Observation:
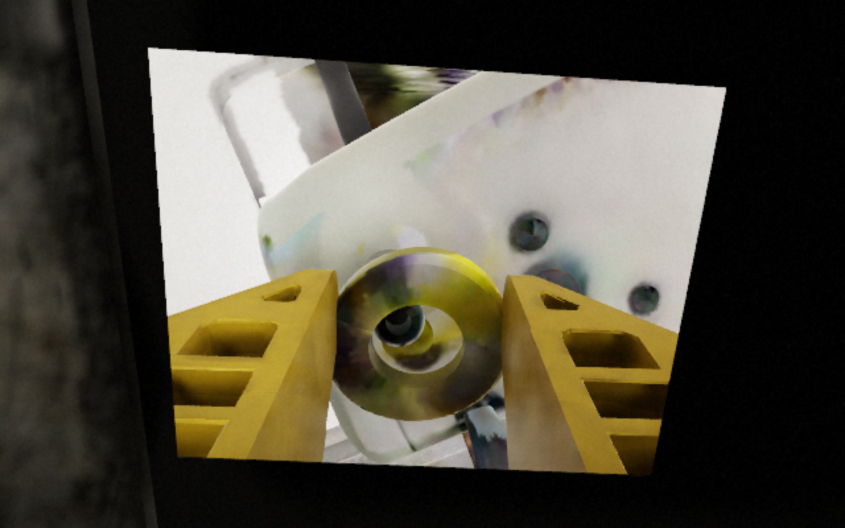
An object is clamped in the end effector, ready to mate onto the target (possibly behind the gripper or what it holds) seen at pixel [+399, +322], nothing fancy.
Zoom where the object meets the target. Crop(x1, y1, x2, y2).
crop(260, 180, 560, 480)
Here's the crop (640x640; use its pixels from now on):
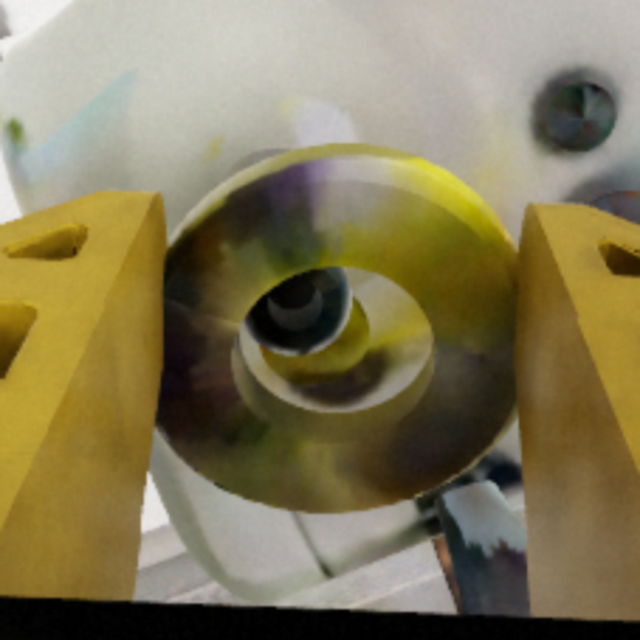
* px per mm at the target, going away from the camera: 9.7
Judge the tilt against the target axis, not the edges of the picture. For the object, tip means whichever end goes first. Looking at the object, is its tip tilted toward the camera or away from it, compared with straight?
toward
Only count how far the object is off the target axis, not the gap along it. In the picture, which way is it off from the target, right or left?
right
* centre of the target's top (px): (297, 303)
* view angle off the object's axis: 29°
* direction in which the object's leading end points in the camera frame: [0.01, -0.39, 0.92]
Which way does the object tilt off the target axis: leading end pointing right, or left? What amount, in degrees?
9° right
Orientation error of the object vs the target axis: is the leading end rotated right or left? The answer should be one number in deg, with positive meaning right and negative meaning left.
9
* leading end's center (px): (332, 325)
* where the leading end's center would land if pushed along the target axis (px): (323, 298)
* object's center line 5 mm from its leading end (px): (330, 353)
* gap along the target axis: 8 mm
